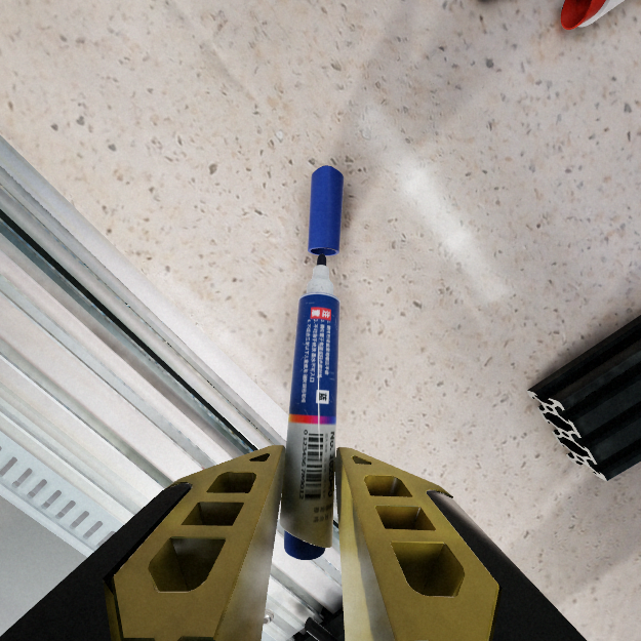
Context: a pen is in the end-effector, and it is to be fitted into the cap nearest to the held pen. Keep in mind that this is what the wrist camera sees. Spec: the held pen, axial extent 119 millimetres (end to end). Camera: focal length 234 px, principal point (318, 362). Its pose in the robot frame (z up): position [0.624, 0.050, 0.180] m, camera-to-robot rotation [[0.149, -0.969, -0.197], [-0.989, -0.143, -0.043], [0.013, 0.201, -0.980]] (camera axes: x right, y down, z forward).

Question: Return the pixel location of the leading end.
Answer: (322, 254)

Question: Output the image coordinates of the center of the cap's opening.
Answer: (323, 252)

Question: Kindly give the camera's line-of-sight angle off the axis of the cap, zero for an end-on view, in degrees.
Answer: 76°

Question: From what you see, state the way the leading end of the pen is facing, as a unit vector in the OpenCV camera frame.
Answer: [0.05, -0.98, 0.20]

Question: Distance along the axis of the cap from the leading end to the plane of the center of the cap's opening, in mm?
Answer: 2.7 mm

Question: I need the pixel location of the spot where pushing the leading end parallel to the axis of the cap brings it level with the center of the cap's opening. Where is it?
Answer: (322, 248)

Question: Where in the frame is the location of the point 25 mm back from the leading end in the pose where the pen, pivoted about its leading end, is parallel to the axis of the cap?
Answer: (319, 309)

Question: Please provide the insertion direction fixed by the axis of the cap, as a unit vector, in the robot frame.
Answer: [1.00, 0.09, -0.01]

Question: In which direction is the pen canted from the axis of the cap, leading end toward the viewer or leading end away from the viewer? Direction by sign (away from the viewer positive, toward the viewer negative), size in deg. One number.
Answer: 23

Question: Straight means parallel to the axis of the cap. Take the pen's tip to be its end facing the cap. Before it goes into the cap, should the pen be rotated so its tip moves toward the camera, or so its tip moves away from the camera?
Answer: It should be rotated so its tip moves toward the camera.

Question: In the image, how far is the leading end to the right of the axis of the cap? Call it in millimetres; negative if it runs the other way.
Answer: -0.5

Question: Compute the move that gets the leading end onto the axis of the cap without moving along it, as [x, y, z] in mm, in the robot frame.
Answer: [0.0, -0.6, -6.4]

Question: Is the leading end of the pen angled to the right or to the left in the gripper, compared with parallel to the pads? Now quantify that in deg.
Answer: right, 1°

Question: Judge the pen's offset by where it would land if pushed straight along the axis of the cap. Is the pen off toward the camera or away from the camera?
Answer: toward the camera

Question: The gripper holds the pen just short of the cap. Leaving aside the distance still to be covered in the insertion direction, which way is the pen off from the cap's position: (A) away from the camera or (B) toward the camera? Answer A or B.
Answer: B

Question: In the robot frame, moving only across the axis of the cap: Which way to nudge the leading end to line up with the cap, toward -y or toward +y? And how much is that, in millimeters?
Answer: -y, 0.6 mm
